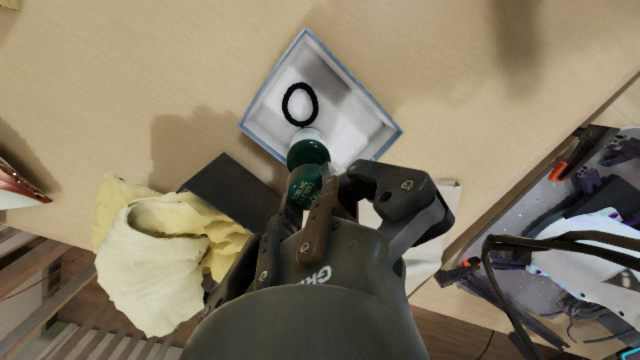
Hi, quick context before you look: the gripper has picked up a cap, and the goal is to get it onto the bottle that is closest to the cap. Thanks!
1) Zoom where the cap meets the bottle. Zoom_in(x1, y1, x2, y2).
zoom_in(270, 120, 370, 220)
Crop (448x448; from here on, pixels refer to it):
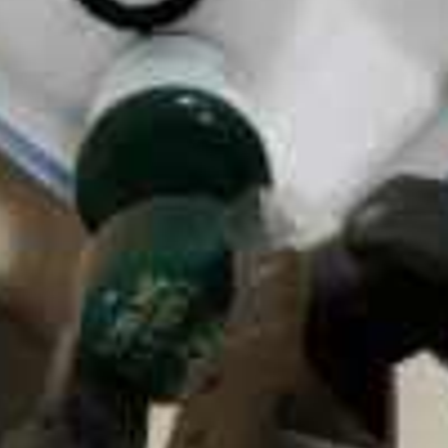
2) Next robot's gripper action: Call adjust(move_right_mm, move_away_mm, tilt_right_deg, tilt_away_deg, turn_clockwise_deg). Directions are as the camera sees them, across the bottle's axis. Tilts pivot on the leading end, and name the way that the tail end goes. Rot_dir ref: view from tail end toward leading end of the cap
adjust(-0.1, -1.9, -9, -11, 0)
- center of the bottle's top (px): [172, 227]
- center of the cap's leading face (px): [172, 278]
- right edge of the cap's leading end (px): [267, 270]
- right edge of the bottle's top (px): [242, 228]
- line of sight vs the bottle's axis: 23°
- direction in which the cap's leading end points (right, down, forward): [-0.20, -0.58, 0.79]
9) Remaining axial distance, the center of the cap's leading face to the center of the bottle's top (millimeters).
Hard to tell from this far: about 10 to 31 mm. A closer look would help.
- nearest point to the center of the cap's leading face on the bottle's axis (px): [172, 270]
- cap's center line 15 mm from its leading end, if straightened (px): [172, 313]
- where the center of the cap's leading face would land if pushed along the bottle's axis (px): [173, 235]
